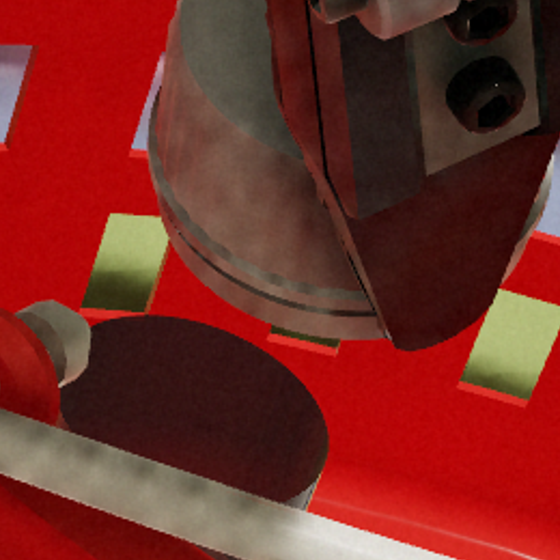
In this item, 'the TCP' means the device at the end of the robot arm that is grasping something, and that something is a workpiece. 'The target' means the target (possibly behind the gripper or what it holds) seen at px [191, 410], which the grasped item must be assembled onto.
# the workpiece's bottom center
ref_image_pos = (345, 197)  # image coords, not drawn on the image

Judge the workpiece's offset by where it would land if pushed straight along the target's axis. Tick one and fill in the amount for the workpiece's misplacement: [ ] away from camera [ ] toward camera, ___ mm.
Away from camera, 7 mm

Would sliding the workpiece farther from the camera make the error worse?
Yes

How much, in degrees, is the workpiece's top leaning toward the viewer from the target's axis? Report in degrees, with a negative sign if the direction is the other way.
13

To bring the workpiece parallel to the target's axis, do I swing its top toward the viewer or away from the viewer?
away

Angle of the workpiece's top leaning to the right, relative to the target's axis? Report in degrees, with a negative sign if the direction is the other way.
-9

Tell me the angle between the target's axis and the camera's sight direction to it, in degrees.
52

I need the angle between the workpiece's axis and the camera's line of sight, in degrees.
41

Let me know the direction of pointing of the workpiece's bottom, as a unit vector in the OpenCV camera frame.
[-0.12, 0.67, 0.74]

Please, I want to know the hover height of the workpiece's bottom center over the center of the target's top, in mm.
19

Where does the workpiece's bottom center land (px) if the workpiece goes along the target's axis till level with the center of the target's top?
(272, 381)
